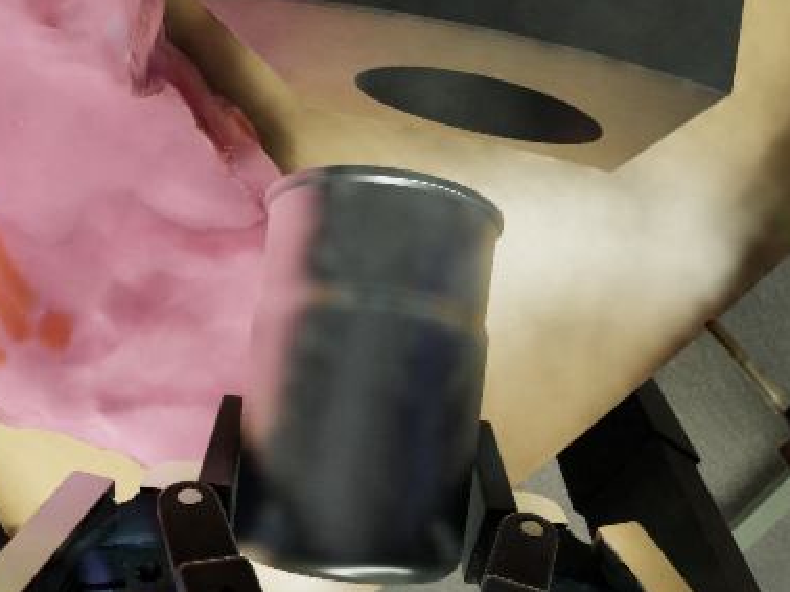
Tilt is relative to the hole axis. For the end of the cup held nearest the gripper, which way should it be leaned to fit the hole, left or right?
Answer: left

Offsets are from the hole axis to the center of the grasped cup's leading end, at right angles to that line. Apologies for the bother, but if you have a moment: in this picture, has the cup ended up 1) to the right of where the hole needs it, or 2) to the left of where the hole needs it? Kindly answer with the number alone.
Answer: 2

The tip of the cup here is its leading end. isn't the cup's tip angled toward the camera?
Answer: no

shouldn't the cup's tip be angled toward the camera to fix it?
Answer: yes
